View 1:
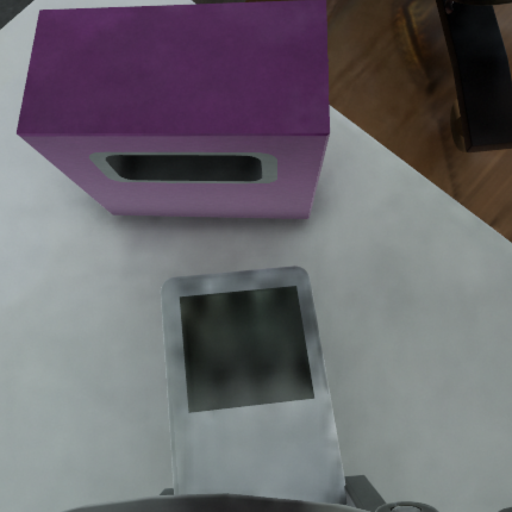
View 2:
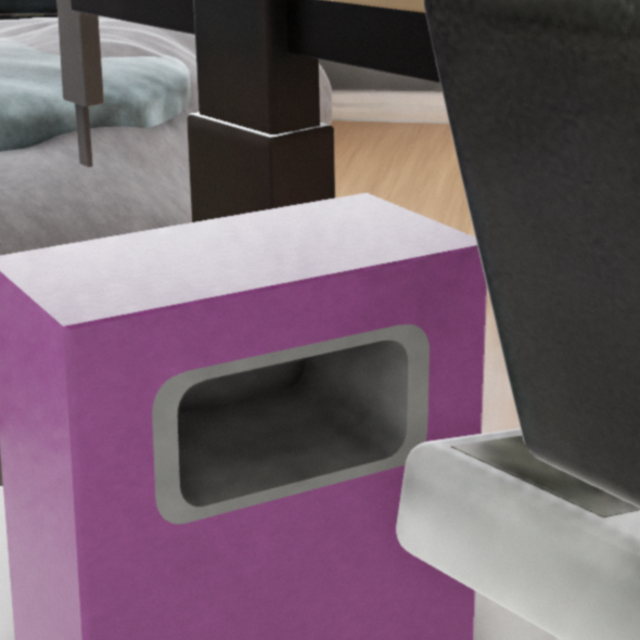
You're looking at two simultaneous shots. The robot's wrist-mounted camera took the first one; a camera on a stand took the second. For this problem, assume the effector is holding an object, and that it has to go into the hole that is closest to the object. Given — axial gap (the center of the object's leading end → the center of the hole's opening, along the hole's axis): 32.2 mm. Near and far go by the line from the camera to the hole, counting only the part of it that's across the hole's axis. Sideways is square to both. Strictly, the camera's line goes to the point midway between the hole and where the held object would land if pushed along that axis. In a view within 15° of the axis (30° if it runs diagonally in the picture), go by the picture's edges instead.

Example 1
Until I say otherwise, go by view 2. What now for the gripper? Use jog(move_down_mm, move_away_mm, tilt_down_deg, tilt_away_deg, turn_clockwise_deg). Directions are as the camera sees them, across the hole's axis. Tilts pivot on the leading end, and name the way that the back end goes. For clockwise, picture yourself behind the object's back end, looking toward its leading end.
jog(10.3, -12.0, 7, -6, -10)

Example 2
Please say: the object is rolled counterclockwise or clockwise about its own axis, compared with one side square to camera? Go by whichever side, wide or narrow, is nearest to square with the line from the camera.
Counterclockwise
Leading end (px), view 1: [232, 274]
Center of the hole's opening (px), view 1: [185, 168]
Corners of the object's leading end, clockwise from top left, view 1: [162, 276], [306, 263], [294, 273], [163, 285]
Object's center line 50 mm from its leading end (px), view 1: [255, 472]
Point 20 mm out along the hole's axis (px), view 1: [181, 231]
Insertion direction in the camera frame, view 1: [0.05, -0.94, 0.33]
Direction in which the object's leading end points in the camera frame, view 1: [-0.10, -0.93, 0.36]
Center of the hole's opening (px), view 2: [297, 421]
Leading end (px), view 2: [483, 477]
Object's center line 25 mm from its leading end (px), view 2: [611, 537]
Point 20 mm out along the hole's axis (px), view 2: [359, 467]
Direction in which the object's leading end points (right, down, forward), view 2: [-0.54, -0.21, 0.81]
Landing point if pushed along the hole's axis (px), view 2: [371, 404]
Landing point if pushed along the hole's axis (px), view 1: [236, 169]
